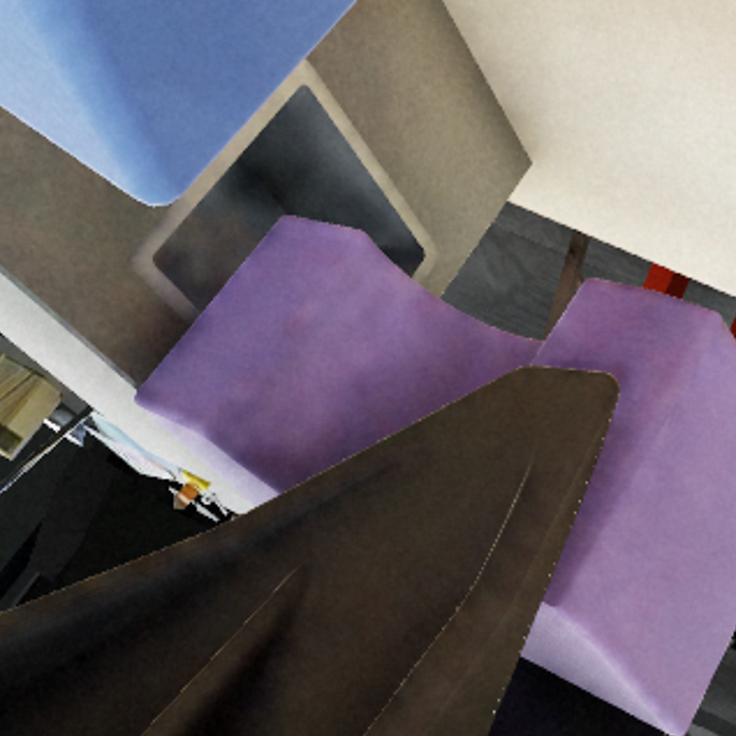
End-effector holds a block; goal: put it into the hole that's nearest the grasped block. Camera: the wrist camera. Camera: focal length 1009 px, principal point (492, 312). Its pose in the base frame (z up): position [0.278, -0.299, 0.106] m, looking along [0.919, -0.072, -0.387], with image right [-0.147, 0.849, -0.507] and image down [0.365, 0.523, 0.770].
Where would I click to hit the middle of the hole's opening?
(306, 257)
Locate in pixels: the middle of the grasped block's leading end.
(282, 377)
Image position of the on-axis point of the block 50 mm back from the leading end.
(527, 468)
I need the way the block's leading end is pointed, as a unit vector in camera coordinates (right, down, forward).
[-0.76, -0.19, 0.63]
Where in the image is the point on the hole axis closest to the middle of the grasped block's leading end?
(318, 259)
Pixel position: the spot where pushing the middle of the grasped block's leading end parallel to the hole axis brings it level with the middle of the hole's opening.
(271, 373)
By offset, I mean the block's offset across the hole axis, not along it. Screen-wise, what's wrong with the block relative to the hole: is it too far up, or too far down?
It's too far down on the screen.
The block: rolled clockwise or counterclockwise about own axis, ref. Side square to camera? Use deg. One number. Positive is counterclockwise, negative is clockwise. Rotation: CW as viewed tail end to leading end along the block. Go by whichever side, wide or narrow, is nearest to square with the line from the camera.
-20
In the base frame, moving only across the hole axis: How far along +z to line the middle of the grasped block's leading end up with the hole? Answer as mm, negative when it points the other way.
-17.7
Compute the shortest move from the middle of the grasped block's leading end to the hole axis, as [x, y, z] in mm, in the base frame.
[-6.6, -5.3, -17.7]
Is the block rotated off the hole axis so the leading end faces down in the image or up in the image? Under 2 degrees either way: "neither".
neither
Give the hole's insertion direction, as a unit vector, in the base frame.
[0.63, -0.78, 0.00]
